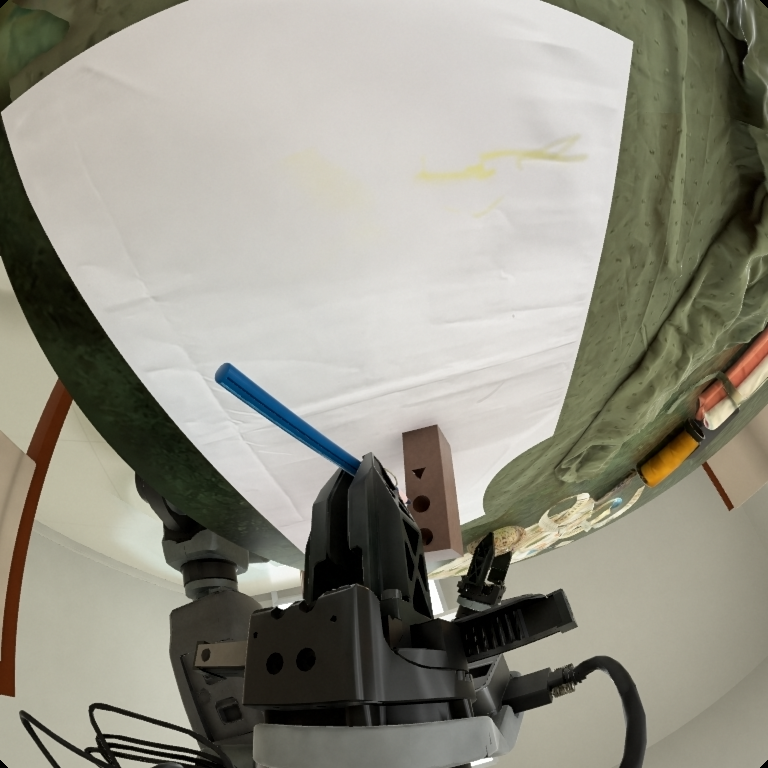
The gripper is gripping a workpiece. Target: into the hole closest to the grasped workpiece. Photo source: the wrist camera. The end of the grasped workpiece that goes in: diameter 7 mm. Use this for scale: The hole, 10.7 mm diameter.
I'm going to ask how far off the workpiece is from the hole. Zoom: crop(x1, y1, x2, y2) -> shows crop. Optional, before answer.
crop(370, 460, 470, 560)
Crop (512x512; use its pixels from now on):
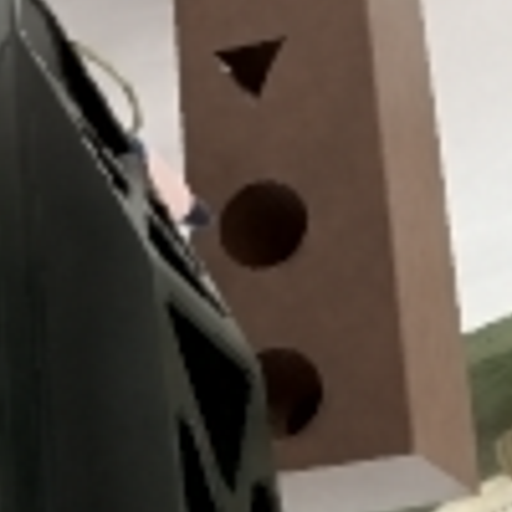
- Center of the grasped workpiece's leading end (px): (205, 222)
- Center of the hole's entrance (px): (262, 224)
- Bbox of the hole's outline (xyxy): [218, 180, 307, 269]
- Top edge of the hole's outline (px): (260, 181)
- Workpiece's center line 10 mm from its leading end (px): (165, 197)
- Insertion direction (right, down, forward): [0.39, 0.55, 0.74]
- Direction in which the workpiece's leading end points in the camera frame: [0.46, 0.52, 0.72]
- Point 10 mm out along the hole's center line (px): (234, 199)
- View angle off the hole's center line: 25°
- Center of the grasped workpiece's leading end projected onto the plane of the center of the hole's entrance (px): (247, 257)
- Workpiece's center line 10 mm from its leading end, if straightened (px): (172, 194)
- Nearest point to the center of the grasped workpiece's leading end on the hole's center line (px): (221, 187)

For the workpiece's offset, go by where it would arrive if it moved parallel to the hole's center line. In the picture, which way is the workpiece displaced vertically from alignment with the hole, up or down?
Down

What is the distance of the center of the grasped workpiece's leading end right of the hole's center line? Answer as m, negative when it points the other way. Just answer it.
-0.0020

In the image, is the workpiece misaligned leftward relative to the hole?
Yes
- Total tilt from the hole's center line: 4°
